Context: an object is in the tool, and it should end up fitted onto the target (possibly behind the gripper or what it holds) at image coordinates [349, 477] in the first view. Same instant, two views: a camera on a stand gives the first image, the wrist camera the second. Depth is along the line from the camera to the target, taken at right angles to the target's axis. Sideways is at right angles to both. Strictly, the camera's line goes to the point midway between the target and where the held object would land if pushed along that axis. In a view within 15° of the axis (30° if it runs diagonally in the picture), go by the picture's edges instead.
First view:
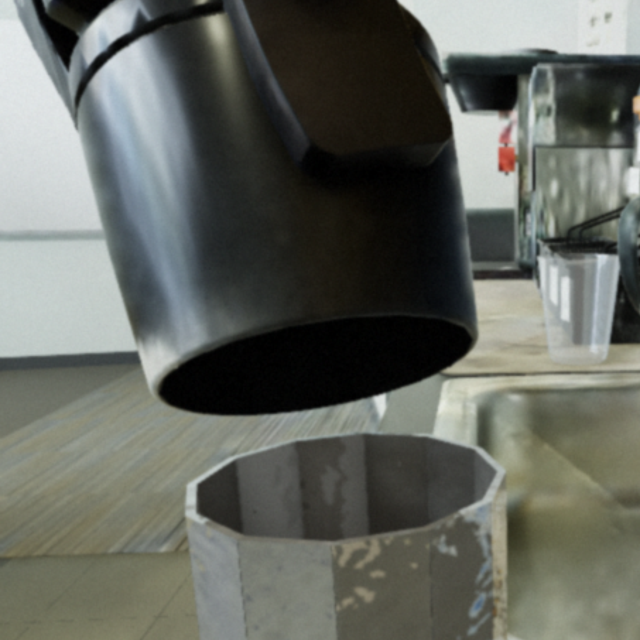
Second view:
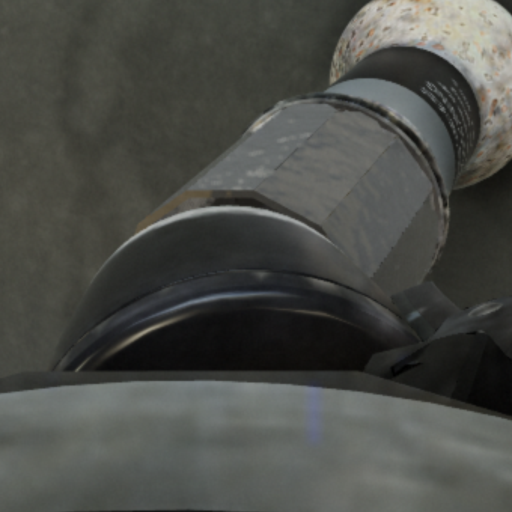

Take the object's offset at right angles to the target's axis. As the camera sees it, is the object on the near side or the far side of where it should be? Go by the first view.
the far side

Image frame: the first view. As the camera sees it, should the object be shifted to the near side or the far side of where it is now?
the near side

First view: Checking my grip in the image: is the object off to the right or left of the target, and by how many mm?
Left, 2.6 mm

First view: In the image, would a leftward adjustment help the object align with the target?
No

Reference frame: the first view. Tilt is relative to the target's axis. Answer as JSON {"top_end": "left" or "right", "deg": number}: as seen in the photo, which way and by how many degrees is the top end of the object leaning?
{"top_end": "left", "deg": 6.9}

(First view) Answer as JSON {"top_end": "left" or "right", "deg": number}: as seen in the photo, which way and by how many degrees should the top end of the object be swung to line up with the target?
{"top_end": "right", "deg": 6.9}

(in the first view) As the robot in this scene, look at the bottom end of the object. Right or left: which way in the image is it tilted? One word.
right

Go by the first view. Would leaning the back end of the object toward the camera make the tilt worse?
No
